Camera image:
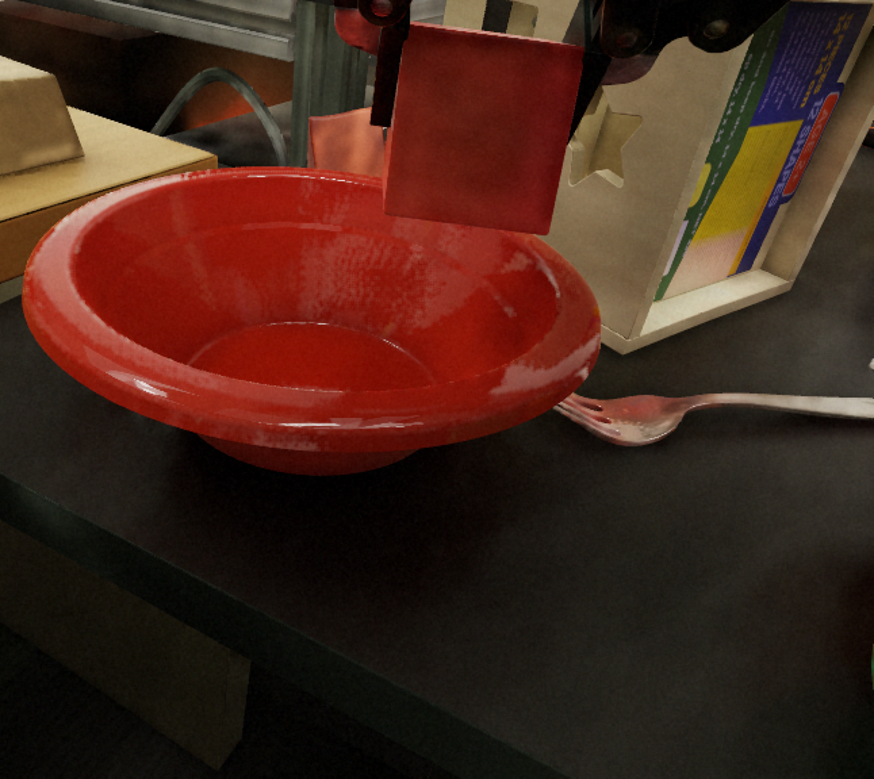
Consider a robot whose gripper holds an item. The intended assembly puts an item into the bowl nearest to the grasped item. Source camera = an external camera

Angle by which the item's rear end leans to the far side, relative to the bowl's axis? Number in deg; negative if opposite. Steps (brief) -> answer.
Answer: Lower end at (457, 205)
30 mm back along its center line: (476, 99)
If it were straight, that would be at (476, 101)
The difference has a component of 3.2 px to the far side
At about 0.87 px/mm, that's 3.2 / 0.87 = 3.7 mm
Its rear end leans asin(3.7 / 30) = 7° that way, so its lower end points to the near side
=> 7

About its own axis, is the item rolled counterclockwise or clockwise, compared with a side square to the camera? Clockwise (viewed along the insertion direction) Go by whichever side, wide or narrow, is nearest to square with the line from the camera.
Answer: counterclockwise

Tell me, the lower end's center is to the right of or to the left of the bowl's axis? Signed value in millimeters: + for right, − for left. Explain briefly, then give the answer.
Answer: Lower end at (457, 205), bowl at (323, 256)
Gap along the axis ≈ 21.8 mm
Pushed straight in, it lands at (444, 271)
Its miss has a component of 122.4 px right
Scale that way ≈ 3.16 px/mm
Offset = 122.4 / 3.16 = 38.7 mm
=> 38.7
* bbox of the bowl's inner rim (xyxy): [73, 175, 558, 389]
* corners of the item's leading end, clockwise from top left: (381, 179), (517, 195), (548, 236), (382, 216)
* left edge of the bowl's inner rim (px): (91, 226)
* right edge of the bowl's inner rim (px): (557, 287)
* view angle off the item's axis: 77°
